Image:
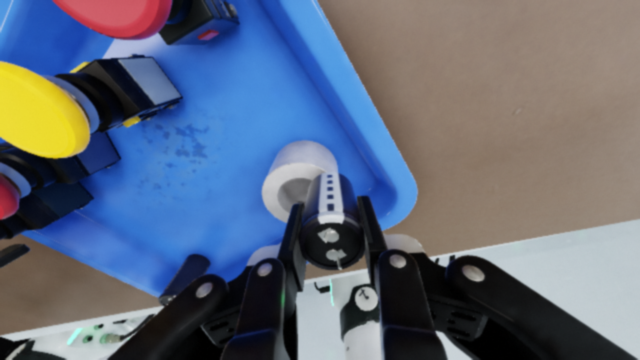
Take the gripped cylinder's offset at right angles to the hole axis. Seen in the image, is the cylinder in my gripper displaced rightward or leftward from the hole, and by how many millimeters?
Rightward, 20.5 mm
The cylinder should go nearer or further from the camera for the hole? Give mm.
Further, 13.0 mm.
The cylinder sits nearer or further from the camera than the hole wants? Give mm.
Nearer, 13.0 mm.
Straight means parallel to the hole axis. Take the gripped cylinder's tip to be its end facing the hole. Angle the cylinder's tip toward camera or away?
toward
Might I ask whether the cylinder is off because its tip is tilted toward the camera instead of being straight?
No
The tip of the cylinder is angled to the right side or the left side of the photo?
It is angled to the right side.
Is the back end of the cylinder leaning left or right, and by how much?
Left, 2°
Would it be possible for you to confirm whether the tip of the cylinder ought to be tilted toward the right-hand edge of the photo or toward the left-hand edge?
It ought to be tilted toward the left-hand edge.
